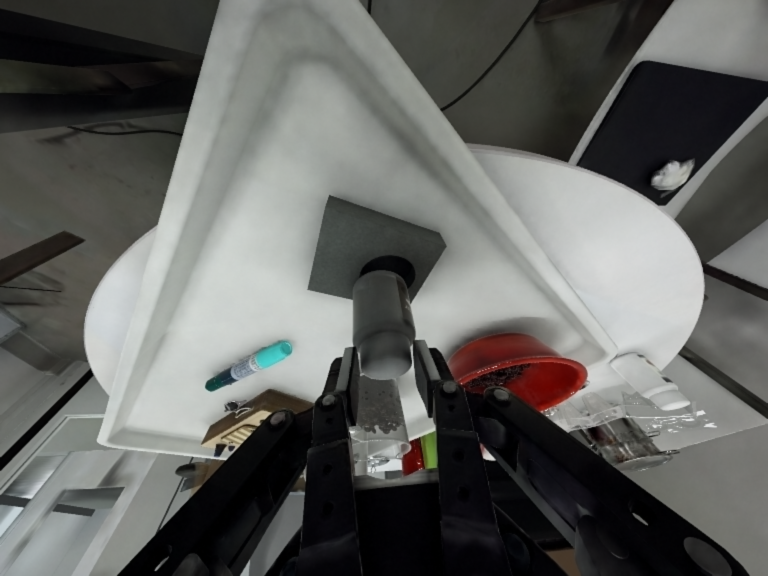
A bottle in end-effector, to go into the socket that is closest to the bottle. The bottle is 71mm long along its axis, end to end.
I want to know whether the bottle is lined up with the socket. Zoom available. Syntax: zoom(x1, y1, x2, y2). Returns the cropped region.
zoom(300, 260, 460, 420)
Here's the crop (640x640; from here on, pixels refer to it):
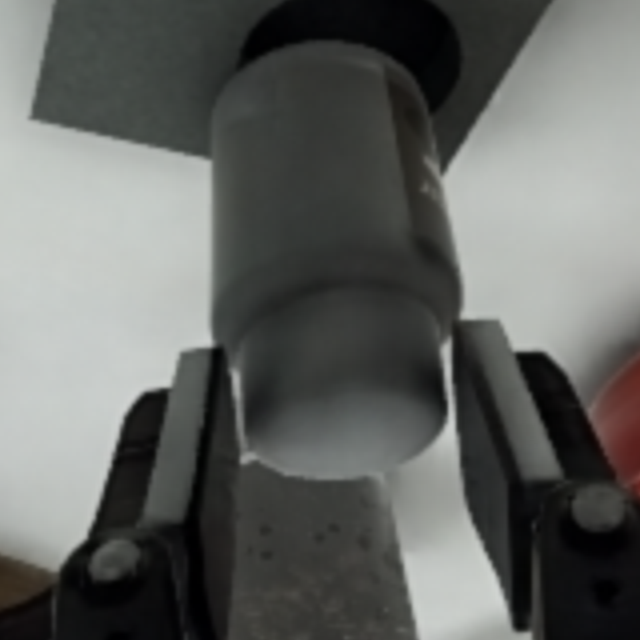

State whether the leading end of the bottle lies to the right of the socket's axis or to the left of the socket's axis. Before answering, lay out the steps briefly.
Leading end at (318, 116), socket at (349, 70)
Gap along the axis ≈ 0.9 mm
Pushed straight in, it lands at (318, 113)
Its miss has a component of 35.7 px to the left
Scale that way ≈ 4.9 px/mm
Offset = 35.7 / 4.9 = 7.3 mm
Answer: left

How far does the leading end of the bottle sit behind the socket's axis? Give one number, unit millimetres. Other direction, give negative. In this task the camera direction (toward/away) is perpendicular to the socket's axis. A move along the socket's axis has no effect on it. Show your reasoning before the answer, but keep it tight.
Leading end at (318, 116), socket at (349, 70)
Gap along the axis ≈ 0.9 mm
Pushed straight in, it lands at (318, 113)
Its miss has a component of 40.0 px away from the viewer
Scale that way ≈ 3.76 px/mm
Offset = 40.0 / 3.76 = 10.6 mm
Answer: 10.6

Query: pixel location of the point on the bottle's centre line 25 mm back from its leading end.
(326, 204)

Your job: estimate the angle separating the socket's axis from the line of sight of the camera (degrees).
39

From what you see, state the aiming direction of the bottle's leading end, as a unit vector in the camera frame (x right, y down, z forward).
[-0.08, -0.65, 0.75]

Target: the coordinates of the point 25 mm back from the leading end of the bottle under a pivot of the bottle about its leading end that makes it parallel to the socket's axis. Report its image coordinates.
(324, 204)
